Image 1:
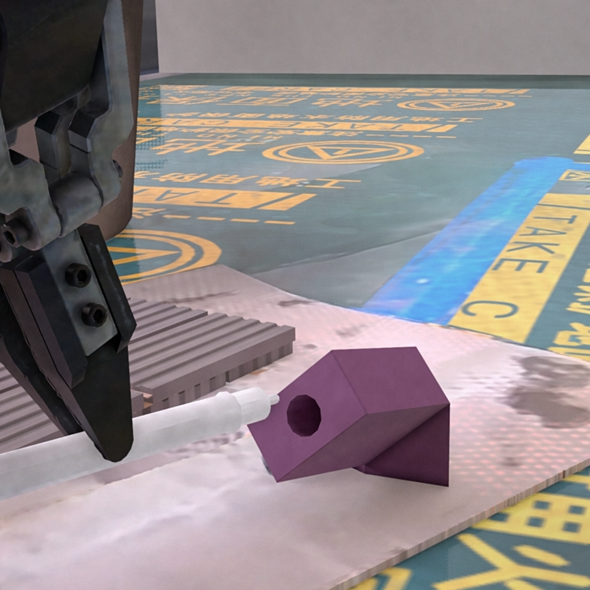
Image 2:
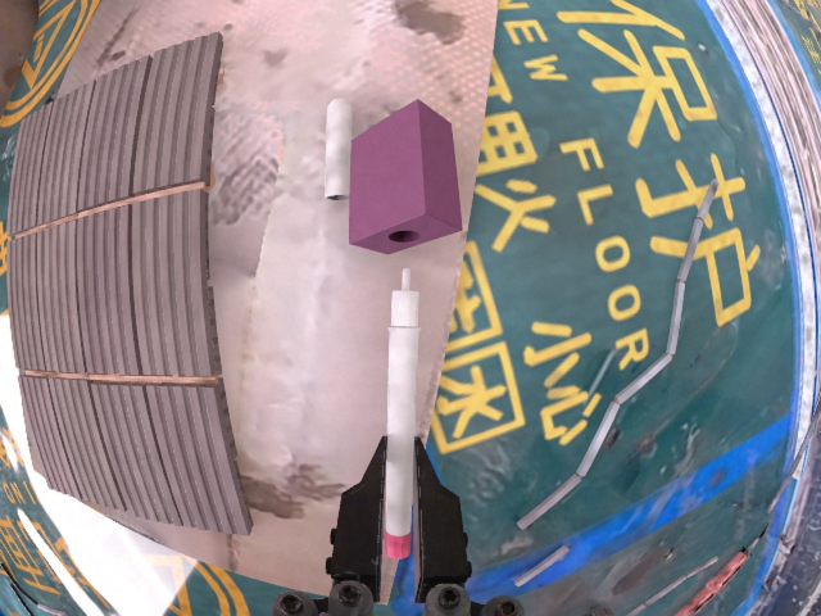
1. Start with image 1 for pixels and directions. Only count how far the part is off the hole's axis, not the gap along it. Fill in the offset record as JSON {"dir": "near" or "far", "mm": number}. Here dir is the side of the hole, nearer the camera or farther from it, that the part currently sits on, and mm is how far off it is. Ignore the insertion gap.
{"dir": "near", "mm": 1.8}
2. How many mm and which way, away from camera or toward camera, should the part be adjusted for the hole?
1.8 mm away from the camera.
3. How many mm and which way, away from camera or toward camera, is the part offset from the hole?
1.8 mm toward the camera.
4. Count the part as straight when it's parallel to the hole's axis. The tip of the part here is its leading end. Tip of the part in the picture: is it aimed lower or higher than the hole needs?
higher
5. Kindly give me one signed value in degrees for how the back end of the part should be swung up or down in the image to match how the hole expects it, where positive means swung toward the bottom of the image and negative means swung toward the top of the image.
-7°
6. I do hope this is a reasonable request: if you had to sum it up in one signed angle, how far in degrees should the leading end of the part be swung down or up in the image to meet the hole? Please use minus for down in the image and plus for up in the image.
-7°
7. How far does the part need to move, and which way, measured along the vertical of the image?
6.0 mm toward the bottom
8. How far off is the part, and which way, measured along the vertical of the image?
6.0 mm toward the top
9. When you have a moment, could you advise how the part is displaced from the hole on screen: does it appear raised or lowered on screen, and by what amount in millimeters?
Raised, 6.0 mm
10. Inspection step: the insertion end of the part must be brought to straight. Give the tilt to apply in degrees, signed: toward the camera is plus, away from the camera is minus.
-6°
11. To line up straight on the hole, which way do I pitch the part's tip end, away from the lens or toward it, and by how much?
Away from the lens, 6°
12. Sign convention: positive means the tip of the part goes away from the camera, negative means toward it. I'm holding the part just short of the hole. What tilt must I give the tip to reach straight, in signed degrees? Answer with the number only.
6
